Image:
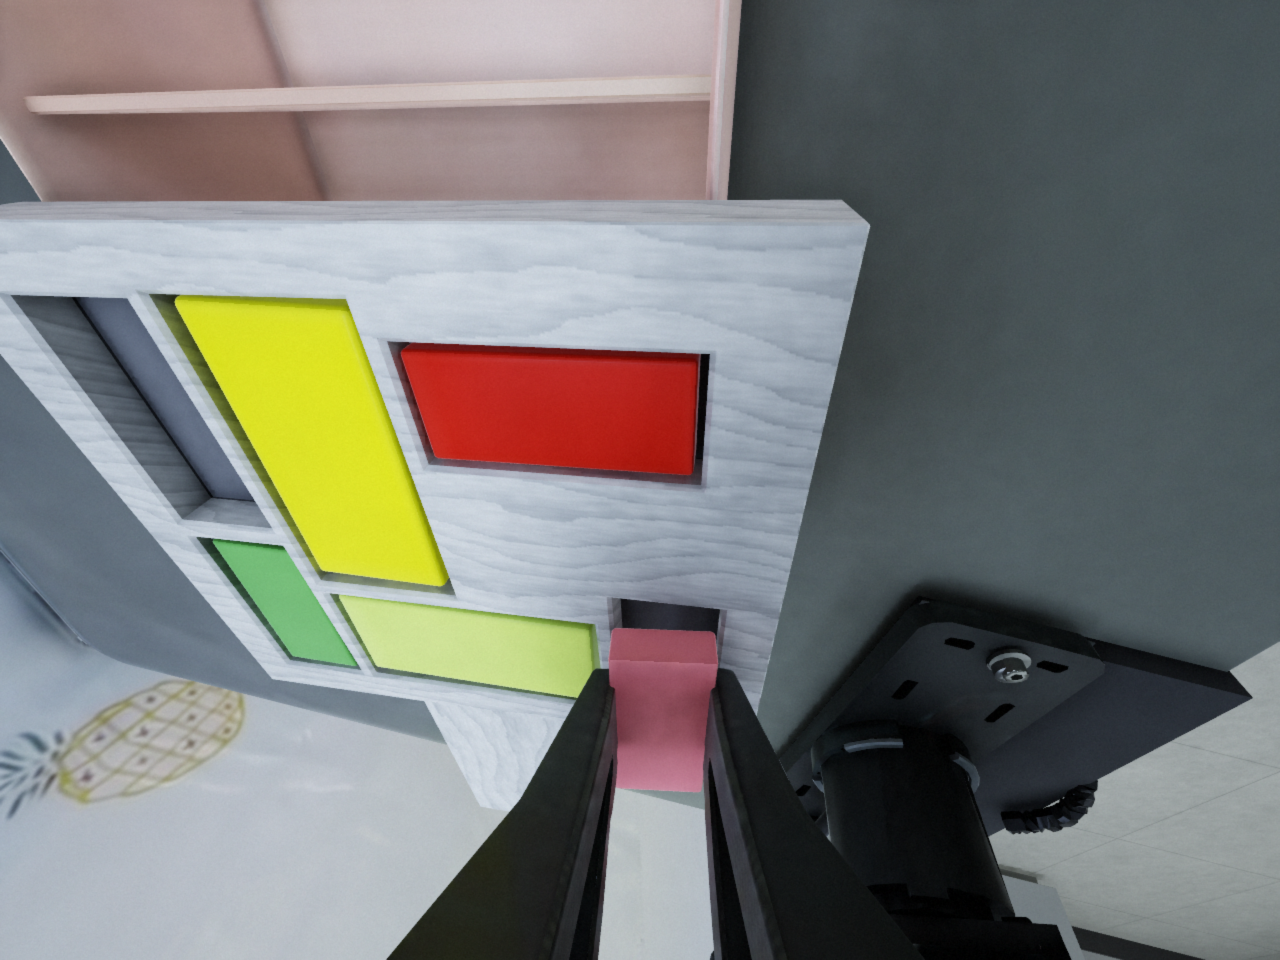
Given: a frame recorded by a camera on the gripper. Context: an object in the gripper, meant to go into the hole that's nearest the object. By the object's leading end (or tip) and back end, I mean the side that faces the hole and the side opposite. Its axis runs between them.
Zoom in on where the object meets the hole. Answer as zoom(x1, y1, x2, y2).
zoom(540, 510, 820, 790)
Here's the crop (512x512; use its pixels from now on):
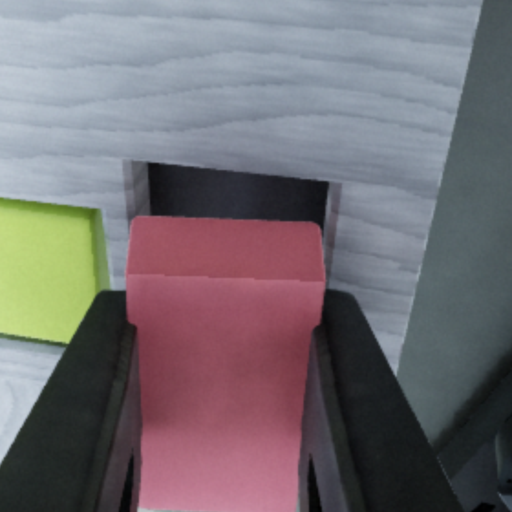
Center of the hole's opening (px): (228, 299)
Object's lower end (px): (220, 346)
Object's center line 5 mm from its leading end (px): (220, 388)
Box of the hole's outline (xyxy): [125, 161, 338, 408]
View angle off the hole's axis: 58°
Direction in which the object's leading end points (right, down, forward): [0.05, -0.53, 0.85]
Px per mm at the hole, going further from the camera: 4.7
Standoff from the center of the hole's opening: 6.0 mm
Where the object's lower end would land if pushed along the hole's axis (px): (226, 298)
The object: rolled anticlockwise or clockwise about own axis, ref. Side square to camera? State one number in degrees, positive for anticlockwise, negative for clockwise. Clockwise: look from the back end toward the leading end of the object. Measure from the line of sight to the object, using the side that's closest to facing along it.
-1
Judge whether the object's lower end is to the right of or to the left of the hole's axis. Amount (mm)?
0.2 mm left
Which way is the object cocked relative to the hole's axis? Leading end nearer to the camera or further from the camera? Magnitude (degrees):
5° further
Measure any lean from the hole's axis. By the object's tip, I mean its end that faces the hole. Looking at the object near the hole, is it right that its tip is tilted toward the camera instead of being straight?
No
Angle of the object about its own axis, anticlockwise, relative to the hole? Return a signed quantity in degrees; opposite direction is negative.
-1
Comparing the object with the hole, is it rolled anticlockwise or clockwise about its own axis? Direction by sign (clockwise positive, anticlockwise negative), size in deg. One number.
+1
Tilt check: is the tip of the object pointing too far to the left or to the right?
left
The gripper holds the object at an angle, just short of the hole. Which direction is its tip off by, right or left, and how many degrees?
Left, 6 degrees
